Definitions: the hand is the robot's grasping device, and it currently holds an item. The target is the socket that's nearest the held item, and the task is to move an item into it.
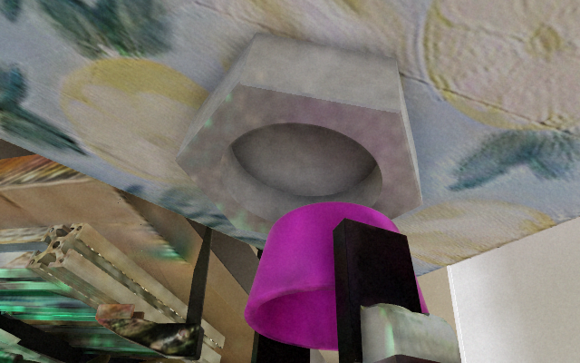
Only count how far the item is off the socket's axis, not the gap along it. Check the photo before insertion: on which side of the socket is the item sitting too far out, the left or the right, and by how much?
The right, 14.4 mm
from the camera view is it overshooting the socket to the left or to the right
to the right
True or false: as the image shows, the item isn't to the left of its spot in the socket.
True
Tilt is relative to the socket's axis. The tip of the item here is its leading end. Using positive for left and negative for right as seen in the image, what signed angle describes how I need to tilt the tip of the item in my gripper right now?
-3°
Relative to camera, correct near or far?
Near
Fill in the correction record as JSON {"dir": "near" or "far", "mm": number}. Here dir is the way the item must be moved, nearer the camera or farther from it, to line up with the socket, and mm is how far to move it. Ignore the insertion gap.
{"dir": "near", "mm": 17.5}
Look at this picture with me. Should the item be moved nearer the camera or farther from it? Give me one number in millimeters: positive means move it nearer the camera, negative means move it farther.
+17.5 mm
